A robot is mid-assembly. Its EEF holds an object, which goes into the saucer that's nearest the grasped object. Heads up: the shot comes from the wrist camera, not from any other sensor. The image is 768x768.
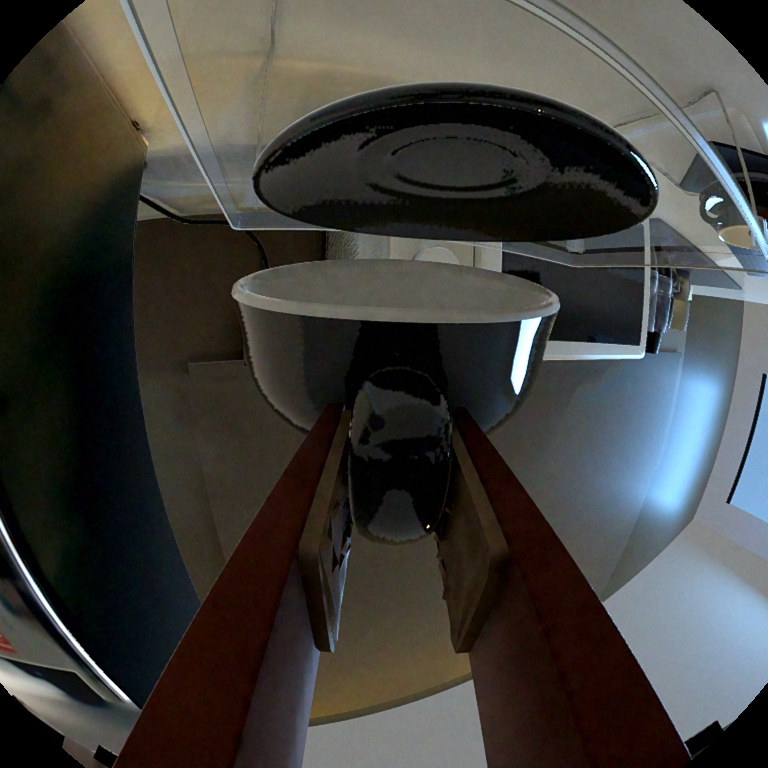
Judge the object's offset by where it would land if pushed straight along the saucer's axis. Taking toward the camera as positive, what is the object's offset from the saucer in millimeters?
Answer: 20.3 mm
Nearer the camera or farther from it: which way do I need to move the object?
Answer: Farther from it.
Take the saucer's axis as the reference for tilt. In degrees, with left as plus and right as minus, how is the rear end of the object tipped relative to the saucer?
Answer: +2°
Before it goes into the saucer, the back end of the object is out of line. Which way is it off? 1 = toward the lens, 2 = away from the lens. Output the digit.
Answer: 2
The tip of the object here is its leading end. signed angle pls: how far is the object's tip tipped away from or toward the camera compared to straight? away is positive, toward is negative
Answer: -12°
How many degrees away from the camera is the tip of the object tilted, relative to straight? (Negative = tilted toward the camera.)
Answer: -12°
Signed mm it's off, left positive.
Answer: 20.9 mm
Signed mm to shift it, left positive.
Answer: -20.9 mm
